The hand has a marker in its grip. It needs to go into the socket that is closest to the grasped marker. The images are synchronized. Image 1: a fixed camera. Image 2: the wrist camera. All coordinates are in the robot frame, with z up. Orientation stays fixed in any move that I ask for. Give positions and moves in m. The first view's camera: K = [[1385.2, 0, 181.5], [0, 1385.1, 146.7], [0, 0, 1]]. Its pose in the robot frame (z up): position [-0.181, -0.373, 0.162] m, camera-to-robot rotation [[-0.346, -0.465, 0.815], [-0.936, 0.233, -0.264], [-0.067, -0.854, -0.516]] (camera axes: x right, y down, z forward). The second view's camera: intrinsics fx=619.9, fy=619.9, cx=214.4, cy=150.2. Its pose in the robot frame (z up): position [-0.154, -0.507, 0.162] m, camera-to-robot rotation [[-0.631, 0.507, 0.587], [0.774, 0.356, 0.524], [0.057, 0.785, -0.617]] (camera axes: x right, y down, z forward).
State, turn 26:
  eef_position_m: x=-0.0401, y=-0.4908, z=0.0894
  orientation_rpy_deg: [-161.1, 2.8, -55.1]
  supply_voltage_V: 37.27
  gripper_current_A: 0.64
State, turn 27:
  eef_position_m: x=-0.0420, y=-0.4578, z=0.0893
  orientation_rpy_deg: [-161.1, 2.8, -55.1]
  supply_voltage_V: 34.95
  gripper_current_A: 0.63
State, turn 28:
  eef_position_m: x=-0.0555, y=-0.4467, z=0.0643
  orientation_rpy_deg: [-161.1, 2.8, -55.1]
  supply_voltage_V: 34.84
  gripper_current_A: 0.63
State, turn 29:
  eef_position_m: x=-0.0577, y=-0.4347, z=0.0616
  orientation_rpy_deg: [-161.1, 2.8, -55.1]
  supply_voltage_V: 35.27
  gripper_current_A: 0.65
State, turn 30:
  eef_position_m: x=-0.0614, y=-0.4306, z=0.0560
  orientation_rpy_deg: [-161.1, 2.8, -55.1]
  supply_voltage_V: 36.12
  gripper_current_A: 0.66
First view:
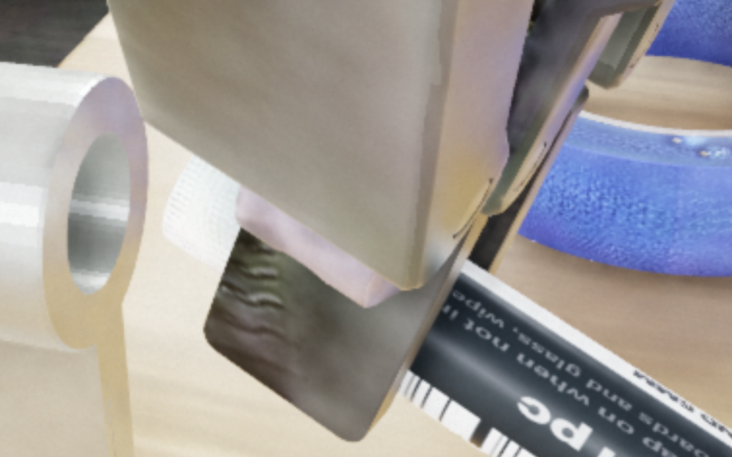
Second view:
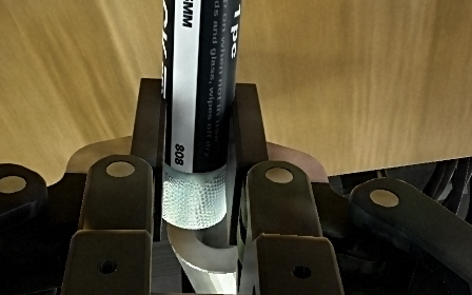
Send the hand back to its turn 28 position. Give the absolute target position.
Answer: x=-0.0555, y=-0.4467, z=0.0643

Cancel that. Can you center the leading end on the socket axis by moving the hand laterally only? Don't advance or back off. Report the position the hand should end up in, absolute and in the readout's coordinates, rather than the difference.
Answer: x=-0.0667, y=-0.4262, z=0.0531

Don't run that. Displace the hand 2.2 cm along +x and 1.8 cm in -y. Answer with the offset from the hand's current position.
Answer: x=0.0220, y=-0.0180, z=0.0000
